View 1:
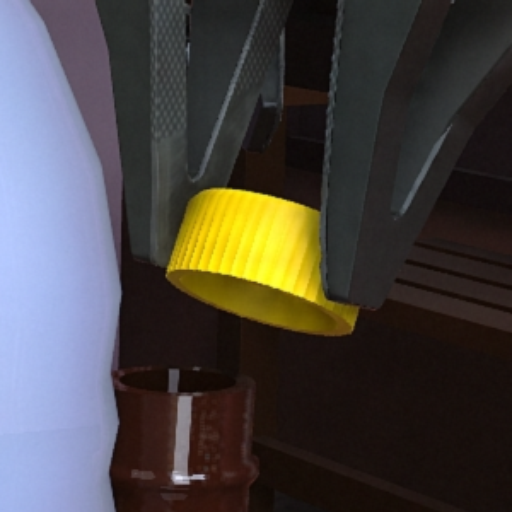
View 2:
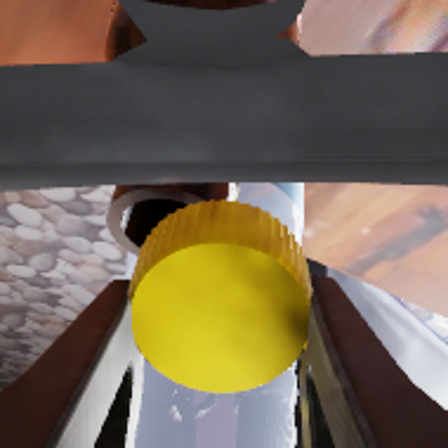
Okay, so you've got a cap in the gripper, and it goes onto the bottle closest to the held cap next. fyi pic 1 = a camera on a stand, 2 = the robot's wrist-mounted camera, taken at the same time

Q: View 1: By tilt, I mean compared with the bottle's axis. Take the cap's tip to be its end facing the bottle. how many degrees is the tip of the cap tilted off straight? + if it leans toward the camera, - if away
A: +21°
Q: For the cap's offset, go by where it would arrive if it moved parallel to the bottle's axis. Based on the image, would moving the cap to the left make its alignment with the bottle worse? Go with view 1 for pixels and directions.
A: No
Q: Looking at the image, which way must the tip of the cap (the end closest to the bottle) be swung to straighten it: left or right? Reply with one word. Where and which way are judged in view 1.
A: right
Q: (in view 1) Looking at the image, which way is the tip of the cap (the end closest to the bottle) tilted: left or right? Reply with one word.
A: left
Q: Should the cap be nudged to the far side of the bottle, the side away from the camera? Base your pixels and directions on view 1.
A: Yes
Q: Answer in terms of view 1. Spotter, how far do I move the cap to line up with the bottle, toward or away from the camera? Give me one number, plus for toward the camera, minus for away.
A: -2.1 mm
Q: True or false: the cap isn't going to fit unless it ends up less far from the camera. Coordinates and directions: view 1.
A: False
